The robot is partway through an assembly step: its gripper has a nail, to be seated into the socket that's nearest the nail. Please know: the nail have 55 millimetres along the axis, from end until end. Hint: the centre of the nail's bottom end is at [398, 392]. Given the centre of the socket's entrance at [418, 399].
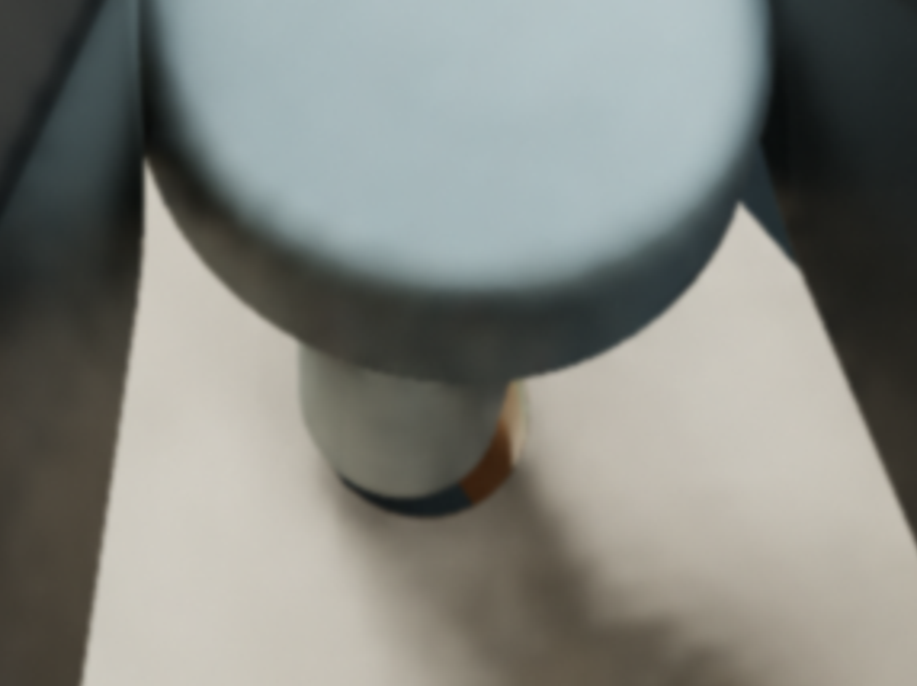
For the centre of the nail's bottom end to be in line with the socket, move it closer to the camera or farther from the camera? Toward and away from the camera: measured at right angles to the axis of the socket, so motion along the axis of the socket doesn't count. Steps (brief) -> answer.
Leading end at [398, 392], socket at [418, 399]
Gap along the axis ≈ 5.3 mm
Pushed straight in, it lands at [394, 419]
Its miss has a component of 25.0 px closer to the camera
Scale that way ≈ 14.28 px/mm
Offset = 25.0 / 14.28 = 1.8 mm
Answer: Farther
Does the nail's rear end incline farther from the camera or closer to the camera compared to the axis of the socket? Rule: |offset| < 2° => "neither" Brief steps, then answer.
Leading end at [398, 392]
50 mm back along its center line: [445, 25]
If it were straight, that would be at [450, 42]
The difference has a component of 15.1 px farther from the camera
At about 17.29 px/mm, that's 15.1 / 17.29 = 0.9 mm
Its rear end leans asin(0.9 / 50) = 1° that way, so its leading end points closer to the camera
Answer: neither
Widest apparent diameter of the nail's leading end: 212 px
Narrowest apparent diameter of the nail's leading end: 197 px
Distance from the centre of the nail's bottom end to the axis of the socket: 2.3 mm
